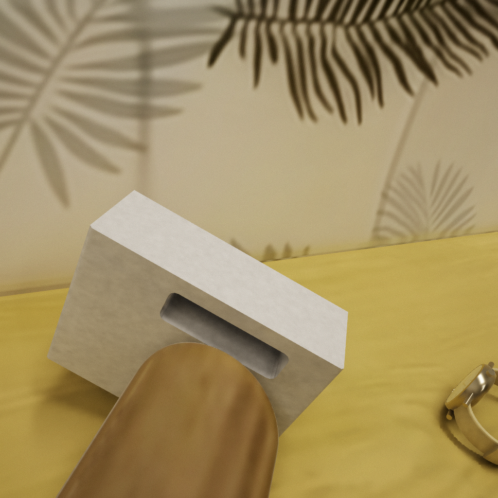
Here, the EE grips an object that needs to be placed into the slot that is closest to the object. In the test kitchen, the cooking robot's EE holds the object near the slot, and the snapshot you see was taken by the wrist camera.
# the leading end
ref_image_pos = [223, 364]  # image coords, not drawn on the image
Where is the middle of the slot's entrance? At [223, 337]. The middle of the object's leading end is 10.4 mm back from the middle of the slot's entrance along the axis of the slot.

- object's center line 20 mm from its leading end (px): [206, 407]
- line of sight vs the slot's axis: 43.5 degrees
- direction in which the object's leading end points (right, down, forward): [0.22, -0.45, 0.86]
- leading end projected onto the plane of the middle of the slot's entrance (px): [231, 345]
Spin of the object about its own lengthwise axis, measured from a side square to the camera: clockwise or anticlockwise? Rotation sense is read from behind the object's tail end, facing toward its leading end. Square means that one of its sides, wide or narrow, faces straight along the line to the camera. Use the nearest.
clockwise
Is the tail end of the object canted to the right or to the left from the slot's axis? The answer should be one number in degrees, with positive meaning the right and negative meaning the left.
0.2
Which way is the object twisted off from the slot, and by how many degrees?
Clockwise, 5.6°
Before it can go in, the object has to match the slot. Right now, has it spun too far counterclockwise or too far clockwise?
clockwise
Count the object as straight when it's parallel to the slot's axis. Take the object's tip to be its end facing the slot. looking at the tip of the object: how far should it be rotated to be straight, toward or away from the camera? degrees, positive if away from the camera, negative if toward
-1.6°
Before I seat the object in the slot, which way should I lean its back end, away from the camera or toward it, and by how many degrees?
Away from the camera, by 1.6 degrees.
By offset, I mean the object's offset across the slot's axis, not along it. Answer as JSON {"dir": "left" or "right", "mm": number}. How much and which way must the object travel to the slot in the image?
{"dir": "left", "mm": 4}
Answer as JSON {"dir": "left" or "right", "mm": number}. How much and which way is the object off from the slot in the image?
{"dir": "right", "mm": 4}
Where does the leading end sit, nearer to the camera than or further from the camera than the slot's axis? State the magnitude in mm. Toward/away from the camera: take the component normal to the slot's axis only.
2 mm further
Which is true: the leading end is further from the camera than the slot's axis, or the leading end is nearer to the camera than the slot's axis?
further
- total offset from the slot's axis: 5 mm
